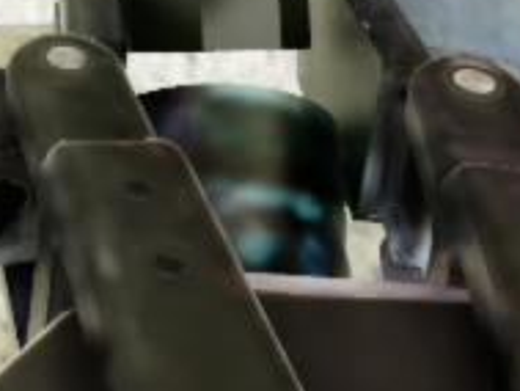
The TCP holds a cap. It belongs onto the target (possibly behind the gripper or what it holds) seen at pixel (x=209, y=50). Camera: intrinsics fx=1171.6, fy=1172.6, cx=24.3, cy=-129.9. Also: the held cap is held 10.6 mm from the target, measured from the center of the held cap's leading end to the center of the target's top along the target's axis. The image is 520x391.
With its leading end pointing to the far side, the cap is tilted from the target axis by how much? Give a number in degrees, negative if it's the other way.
27
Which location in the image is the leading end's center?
[215, 133]
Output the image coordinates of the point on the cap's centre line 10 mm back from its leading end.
[218, 208]
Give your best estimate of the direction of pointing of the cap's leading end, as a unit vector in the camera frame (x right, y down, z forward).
[0.05, -0.82, 0.57]
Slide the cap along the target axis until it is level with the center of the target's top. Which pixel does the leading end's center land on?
[211, 50]
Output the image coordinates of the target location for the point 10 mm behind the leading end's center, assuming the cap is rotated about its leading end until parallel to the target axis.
[218, 212]
